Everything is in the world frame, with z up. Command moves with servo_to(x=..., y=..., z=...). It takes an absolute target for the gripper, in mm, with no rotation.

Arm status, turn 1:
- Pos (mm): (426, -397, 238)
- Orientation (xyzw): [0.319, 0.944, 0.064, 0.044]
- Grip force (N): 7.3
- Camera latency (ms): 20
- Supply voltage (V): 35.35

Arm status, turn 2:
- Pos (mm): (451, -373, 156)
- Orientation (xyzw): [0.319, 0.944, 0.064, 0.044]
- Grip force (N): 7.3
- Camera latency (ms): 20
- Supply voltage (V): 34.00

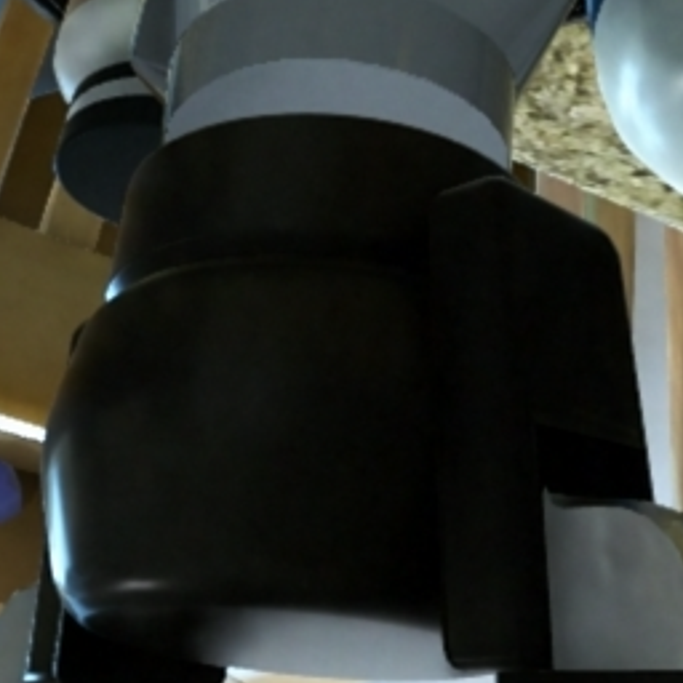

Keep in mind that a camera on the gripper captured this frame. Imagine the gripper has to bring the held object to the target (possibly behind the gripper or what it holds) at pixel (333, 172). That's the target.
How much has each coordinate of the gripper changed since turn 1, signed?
(25, 24, -82)
